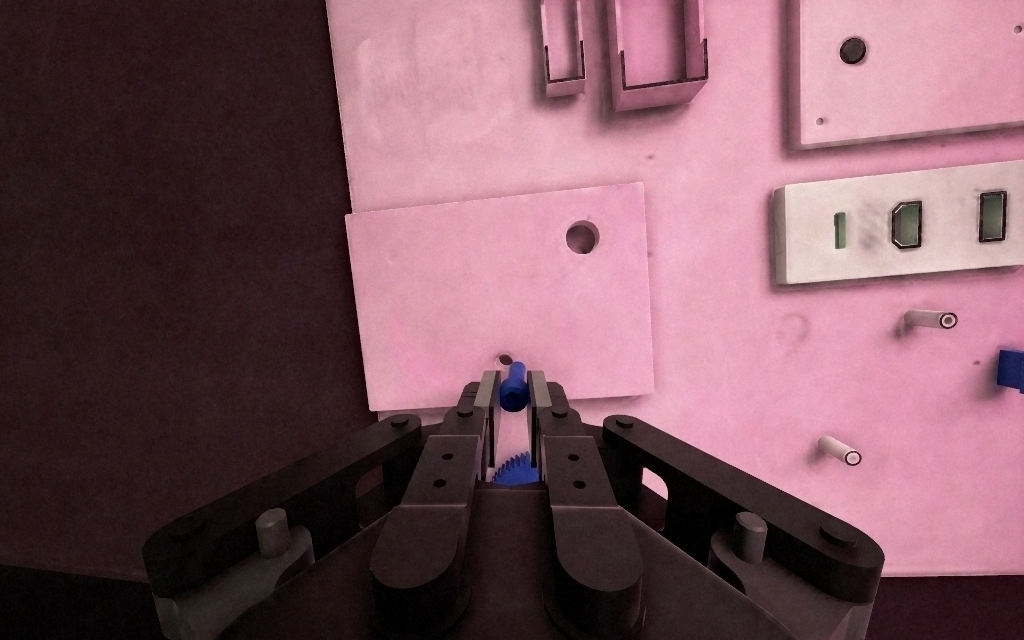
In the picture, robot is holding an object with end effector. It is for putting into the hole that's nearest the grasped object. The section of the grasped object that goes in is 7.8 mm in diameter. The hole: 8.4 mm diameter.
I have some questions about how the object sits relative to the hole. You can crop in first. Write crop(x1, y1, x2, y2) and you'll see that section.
crop(480, 320, 580, 420)
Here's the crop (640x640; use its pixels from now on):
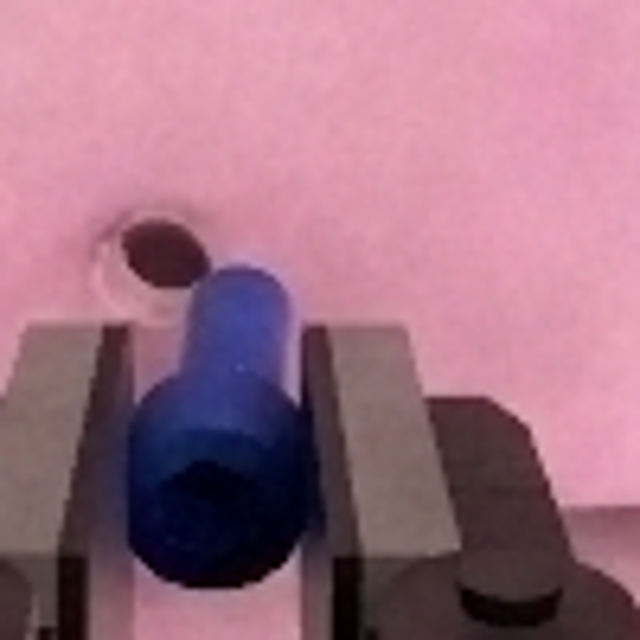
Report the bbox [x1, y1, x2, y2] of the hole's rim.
[104, 222, 207, 325]
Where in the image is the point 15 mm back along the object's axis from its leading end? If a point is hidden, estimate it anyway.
(224, 414)
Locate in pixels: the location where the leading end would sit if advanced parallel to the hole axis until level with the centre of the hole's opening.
(253, 266)
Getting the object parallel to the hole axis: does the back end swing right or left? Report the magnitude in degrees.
1° right
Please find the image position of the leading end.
(241, 309)
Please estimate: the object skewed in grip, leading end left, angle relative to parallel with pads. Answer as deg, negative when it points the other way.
-4
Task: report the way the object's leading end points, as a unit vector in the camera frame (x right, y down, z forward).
[0.09, -0.35, 0.93]
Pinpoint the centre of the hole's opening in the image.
(156, 273)
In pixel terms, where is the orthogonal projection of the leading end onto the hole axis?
(135, 317)
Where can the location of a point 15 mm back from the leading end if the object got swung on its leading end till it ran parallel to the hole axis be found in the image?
(226, 361)
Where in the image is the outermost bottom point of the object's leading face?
(242, 356)
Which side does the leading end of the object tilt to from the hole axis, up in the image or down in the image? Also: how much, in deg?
15° up
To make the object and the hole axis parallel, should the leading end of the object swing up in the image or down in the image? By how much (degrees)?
15° down
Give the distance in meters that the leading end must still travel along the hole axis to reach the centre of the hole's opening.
Unclear when looking along the axis: about 0.0040 to 0.0240 m. A side view would help.
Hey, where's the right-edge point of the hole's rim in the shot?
(208, 274)
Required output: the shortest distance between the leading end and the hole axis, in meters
0.0078
